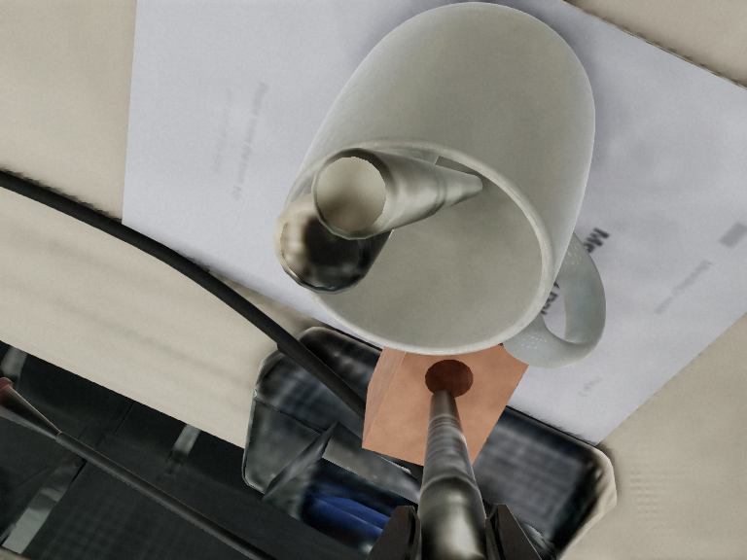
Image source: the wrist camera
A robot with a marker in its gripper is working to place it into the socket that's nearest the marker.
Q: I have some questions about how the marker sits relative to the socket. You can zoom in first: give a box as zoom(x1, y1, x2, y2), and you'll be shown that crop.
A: zoom(310, 310, 510, 510)
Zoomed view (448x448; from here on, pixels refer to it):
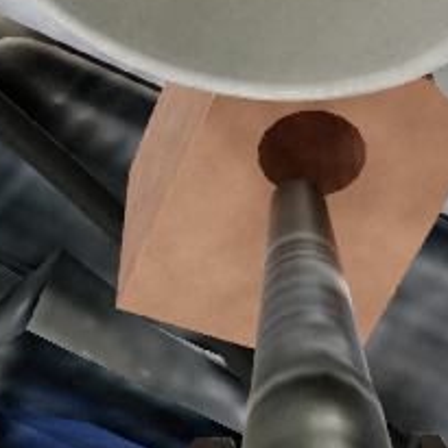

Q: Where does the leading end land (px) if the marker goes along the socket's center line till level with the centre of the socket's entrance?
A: x=296, y=187

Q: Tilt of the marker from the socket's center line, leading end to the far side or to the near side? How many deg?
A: 16.6° to the far side

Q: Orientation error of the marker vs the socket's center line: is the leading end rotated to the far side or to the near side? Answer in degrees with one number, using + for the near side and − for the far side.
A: -16.6

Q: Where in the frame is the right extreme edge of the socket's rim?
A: x=367, y=151

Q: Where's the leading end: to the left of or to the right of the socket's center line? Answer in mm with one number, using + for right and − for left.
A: -3

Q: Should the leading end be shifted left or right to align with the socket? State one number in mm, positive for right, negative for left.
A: 3

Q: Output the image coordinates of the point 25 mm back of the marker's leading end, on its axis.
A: x=301, y=260

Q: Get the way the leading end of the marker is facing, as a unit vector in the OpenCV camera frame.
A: [0.07, -0.21, 0.97]

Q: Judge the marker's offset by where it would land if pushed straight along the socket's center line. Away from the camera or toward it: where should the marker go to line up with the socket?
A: Toward it

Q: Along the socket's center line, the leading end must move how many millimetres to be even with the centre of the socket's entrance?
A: 4 mm

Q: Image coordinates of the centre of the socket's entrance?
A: x=312, y=154
